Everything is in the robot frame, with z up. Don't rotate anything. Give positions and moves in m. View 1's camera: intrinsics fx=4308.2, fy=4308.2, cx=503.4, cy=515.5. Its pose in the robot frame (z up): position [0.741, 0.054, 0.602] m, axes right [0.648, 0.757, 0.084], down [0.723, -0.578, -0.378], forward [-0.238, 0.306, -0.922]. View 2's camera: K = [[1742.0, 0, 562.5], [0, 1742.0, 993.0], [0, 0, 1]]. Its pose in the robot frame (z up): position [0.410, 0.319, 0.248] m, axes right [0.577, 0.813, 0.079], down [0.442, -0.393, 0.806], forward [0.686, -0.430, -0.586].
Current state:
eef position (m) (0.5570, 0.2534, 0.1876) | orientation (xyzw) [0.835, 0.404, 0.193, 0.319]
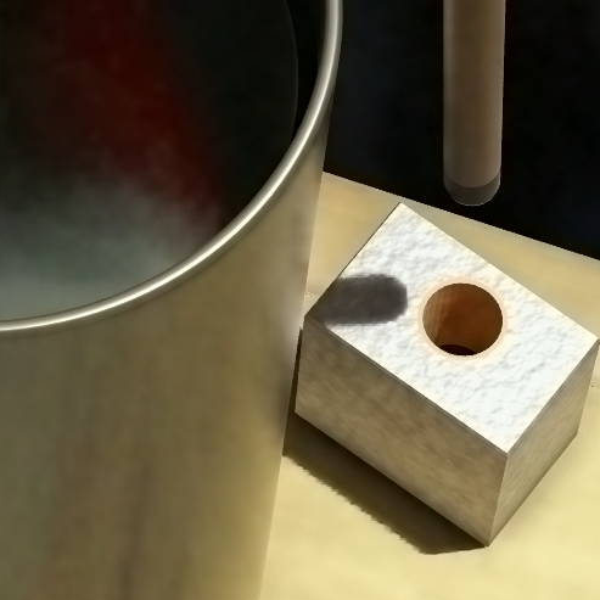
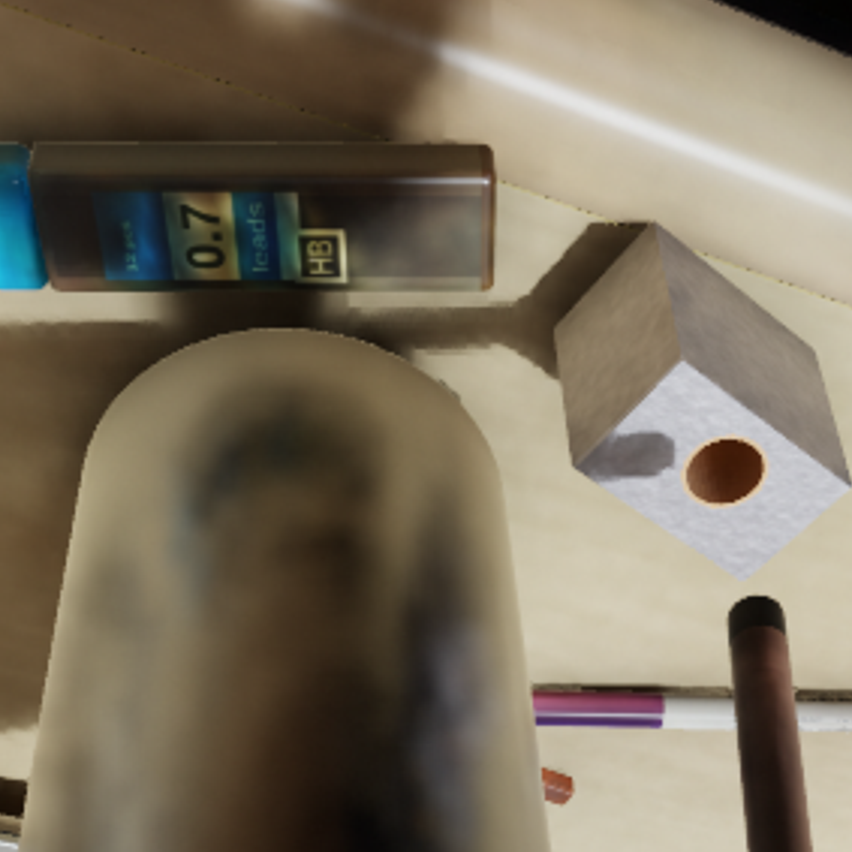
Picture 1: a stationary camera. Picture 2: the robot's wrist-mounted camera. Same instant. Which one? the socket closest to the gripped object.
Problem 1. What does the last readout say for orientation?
[0.835, 0.404, 0.193, 0.319]
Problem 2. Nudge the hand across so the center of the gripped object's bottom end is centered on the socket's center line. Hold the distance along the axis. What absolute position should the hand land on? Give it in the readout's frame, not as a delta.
(0.5611, 0.2518, 0.1876)
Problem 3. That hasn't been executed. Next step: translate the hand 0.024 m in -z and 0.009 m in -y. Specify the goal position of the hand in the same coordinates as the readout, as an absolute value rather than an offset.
(0.5570, 0.2444, 0.1636)
